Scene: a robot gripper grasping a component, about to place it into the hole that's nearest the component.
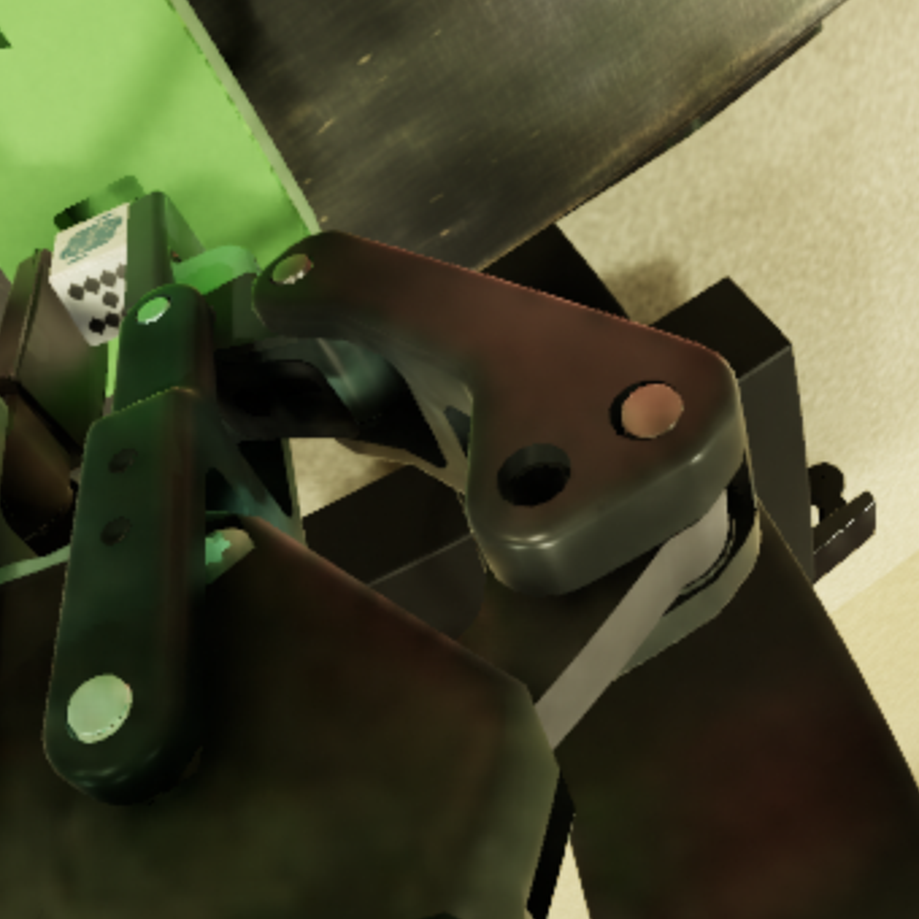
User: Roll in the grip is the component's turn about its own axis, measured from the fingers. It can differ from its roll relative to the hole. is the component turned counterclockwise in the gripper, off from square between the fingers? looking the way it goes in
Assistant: no

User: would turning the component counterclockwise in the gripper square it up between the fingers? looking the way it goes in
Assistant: yes

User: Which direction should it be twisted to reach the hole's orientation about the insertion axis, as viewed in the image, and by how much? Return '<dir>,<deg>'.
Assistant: counterclockwise,6

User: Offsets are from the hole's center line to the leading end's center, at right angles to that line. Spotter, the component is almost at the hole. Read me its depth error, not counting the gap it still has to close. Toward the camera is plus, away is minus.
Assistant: +3 mm

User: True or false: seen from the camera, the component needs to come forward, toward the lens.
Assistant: False

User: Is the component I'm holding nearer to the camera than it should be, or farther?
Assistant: It's nearer than it should be.
